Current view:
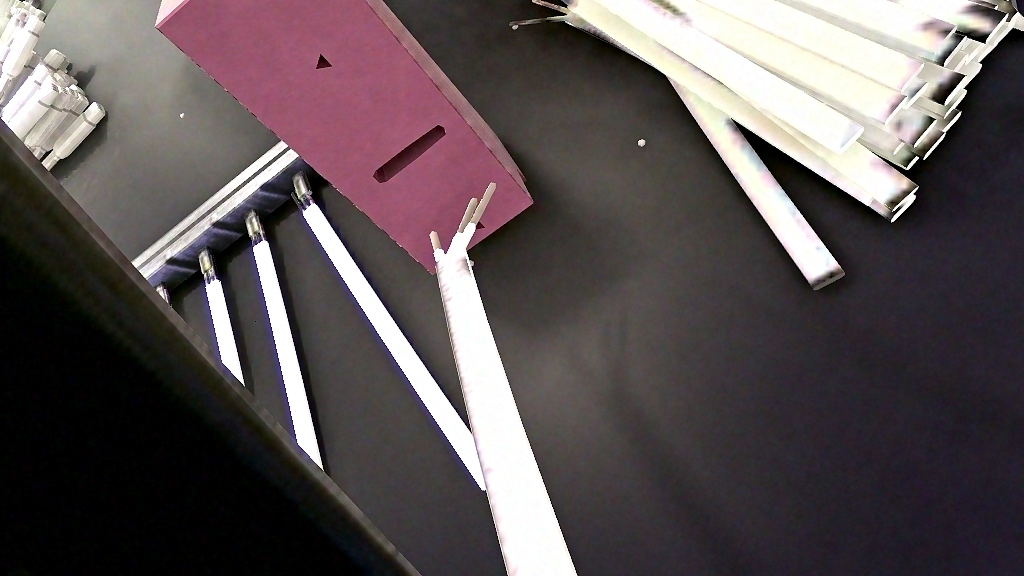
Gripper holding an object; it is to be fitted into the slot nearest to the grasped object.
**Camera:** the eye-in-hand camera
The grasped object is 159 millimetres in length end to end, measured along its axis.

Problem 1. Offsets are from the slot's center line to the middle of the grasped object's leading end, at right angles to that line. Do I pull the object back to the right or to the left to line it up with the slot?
left

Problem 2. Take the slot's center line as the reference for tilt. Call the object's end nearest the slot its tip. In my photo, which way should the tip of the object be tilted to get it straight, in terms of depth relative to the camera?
Toward the camera

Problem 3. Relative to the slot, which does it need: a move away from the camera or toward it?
toward
